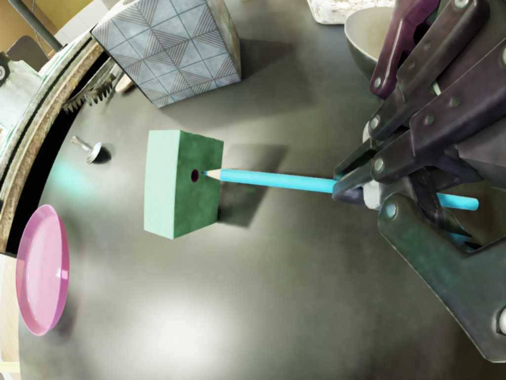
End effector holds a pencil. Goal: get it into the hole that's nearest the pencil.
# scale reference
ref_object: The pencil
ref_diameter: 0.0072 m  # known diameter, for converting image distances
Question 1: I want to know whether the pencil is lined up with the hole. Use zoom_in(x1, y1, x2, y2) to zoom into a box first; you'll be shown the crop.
zoom_in(150, 140, 250, 240)
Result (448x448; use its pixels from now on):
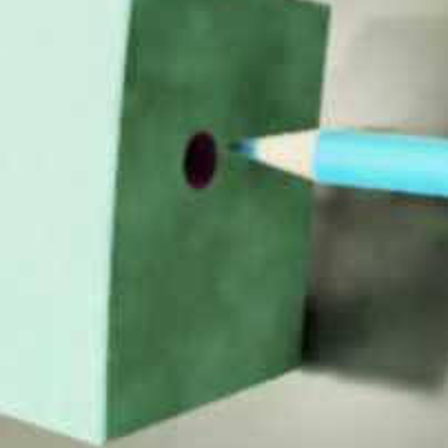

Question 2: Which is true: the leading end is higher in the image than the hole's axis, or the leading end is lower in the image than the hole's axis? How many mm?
Higher, 2.4 mm

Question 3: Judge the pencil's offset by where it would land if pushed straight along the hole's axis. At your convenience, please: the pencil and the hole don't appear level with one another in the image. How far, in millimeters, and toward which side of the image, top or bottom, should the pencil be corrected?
Toward the bottom, 2.4 mm

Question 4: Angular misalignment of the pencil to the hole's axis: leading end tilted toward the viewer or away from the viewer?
Toward

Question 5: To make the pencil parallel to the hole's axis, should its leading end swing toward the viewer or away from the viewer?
Away
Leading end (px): (228, 146)
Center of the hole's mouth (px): (200, 160)
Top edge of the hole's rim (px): (204, 132)
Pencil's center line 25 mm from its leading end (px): (397, 162)
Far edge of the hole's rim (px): (215, 162)
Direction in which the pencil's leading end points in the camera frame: [-0.96, -0.11, 0.27]
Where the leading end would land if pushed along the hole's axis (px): (204, 143)
